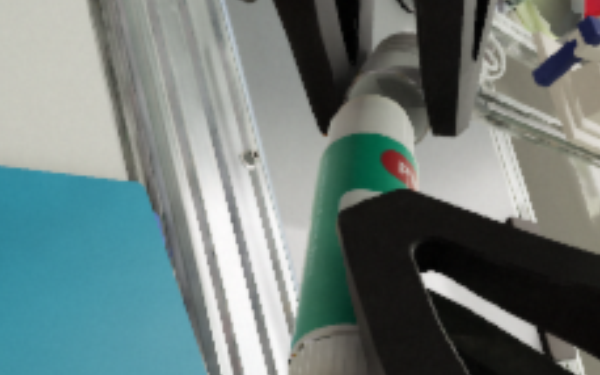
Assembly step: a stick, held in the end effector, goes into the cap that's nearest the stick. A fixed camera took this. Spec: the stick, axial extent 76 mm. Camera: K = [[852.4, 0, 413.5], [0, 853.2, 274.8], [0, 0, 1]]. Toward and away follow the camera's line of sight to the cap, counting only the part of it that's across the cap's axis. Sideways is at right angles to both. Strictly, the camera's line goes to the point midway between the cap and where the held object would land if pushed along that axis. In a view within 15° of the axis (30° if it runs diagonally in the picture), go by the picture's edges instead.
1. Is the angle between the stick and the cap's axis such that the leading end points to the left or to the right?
left
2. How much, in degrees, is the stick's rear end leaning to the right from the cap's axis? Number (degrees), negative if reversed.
15.1
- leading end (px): (372, 125)
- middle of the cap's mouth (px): (387, 110)
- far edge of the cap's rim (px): (369, 140)
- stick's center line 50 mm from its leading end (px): (357, 302)
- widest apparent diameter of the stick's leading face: 77 px
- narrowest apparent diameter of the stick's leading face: 64 px
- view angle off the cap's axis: 32.6 degrees
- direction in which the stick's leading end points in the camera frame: [0.01, -0.70, 0.71]
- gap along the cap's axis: 9.9 mm
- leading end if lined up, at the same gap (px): (374, 133)
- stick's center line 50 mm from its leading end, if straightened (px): (281, 273)
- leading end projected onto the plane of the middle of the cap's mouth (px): (386, 103)
